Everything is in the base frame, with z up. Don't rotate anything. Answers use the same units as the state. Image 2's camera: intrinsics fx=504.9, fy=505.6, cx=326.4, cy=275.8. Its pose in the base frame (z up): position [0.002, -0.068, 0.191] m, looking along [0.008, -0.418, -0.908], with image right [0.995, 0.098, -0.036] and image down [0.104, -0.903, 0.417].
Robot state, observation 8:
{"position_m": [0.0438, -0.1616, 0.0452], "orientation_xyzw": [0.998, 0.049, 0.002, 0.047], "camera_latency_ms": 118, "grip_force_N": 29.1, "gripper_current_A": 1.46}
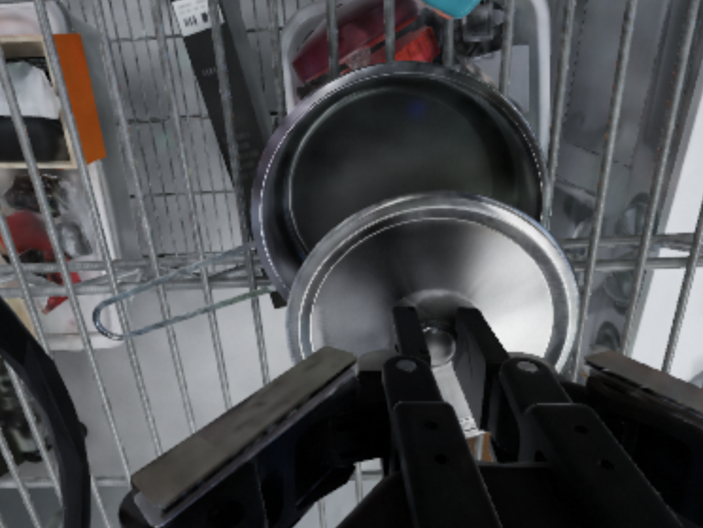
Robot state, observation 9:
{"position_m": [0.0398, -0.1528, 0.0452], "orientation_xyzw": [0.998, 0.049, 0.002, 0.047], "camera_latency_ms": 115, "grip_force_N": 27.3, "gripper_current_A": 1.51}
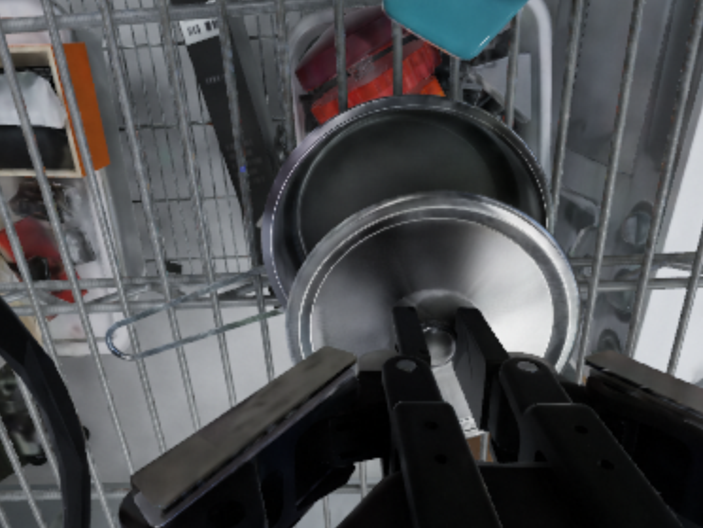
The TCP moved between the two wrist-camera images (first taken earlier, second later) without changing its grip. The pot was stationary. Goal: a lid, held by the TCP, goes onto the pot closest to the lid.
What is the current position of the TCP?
[0.0398, -0.1528, 0.0452]
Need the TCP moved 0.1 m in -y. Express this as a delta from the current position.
[0.0000, -0.1000, 0.0000]
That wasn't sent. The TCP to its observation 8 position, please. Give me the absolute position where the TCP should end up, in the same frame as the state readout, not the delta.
[0.0438, -0.1616, 0.0452]
